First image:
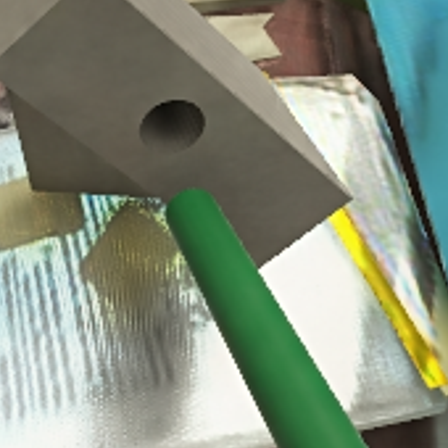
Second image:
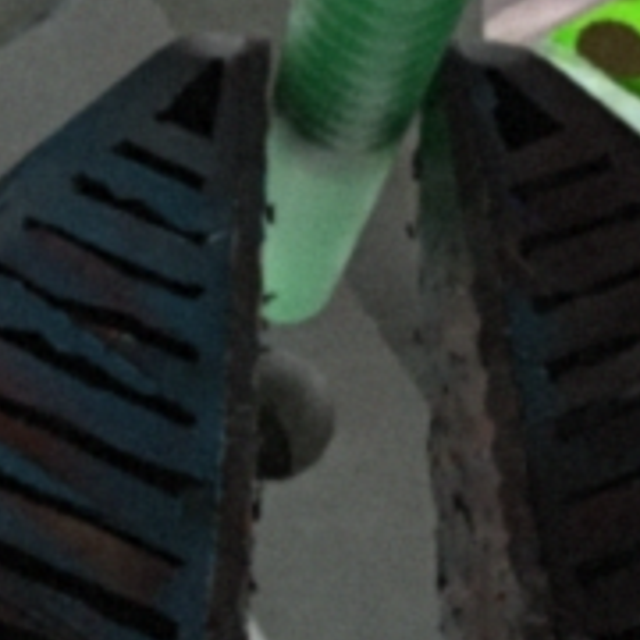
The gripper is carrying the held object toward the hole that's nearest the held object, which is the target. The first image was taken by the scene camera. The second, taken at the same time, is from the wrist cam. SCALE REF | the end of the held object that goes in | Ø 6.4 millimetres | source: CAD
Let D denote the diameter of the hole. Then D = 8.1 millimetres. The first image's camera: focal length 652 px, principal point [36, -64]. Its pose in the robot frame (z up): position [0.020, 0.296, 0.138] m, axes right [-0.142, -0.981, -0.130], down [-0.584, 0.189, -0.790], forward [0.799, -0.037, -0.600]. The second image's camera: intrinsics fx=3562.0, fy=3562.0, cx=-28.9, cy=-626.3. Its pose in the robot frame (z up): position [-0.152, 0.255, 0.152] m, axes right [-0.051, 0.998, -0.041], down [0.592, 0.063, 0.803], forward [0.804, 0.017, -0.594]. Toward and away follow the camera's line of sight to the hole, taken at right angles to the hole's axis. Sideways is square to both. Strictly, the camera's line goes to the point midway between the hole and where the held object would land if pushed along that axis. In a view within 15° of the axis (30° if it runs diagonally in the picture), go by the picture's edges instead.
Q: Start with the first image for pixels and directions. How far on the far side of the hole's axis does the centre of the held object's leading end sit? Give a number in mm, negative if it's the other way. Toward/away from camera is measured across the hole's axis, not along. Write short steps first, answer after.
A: Leading end at [188, 207], hole at [172, 127]
Gap along the axis ≈ 4.9 mm
Pushed straight in, it lands at [175, 177]
Its miss has a component of 47.3 px farther from the camera
Scale that way ≈ 6.13 px/mm
Offset = 47.3 / 6.13 = 7.7 mm
Final answer: 7.7

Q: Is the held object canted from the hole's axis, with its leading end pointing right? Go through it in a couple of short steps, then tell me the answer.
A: Leading end at [188, 207]
20 mm back along its center line: [275, 364]
If it were straight, that would be at [258, 377]
The difference has a component of 20.8 px right
At about 11.06 px/mm, that's 20.8 / 11.06 = 1.9 mm
Its tail end leans asin(1.9 / 20) = 5° that way, so its leading end points left
Final answer: no

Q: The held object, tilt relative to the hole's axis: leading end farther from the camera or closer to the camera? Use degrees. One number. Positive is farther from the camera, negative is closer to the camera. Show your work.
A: If it were straight, the held object would be seen about 49° from end-on
It's seen about 47° from end-on
Its tail end leans 49 - 47 = 2° closer to the camera, so its leading end points farther from the camera
Final answer: 2
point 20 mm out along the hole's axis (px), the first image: [236, 270]
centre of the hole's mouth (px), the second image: [271, 413]
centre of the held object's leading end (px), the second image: [285, 271]
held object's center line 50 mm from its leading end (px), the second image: [323, 154]
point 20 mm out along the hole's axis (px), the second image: [312, 367]
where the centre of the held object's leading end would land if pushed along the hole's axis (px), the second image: [276, 284]
